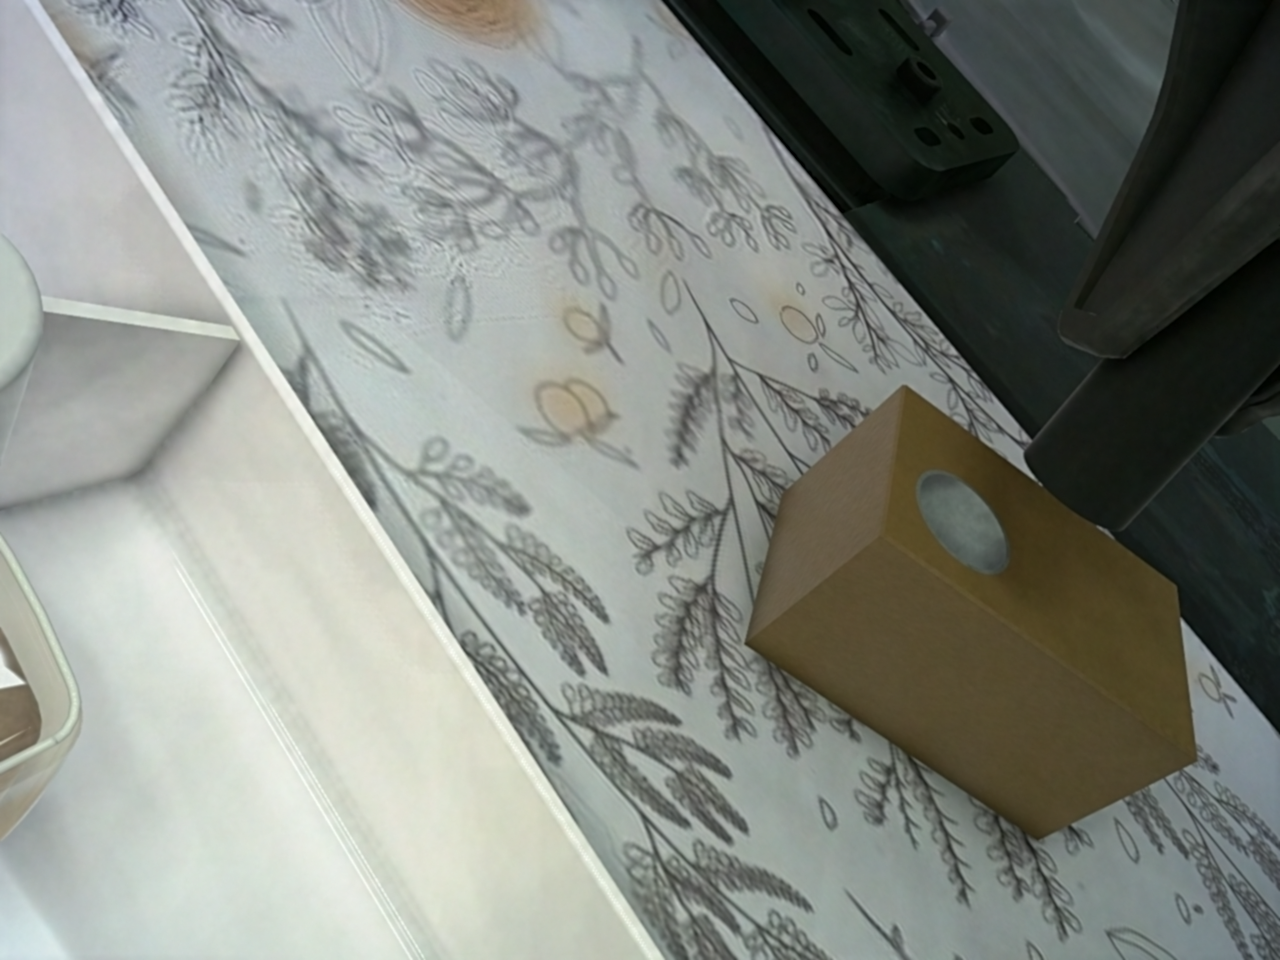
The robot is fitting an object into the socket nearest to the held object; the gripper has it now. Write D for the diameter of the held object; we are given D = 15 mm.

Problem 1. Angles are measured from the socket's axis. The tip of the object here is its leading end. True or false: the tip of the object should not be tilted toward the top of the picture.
False
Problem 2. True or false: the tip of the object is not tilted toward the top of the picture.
True
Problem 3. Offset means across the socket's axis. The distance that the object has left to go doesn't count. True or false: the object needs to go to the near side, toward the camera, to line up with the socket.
False
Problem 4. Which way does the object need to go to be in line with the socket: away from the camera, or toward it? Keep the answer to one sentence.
It needs to go away from the camera.
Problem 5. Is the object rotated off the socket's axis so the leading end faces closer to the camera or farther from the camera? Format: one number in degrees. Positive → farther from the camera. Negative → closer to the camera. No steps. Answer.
-9
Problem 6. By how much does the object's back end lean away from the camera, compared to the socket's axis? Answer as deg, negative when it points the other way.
9
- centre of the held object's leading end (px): (1072, 489)
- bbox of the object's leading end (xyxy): [1022, 449, 1123, 532]
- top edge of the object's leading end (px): (1024, 450)
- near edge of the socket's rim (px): (939, 538)
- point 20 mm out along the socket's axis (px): (1074, 436)
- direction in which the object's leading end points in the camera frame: [-0.49, 0.74, 0.47]
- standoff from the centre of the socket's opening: 19 mm
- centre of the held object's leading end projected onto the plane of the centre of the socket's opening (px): (965, 567)
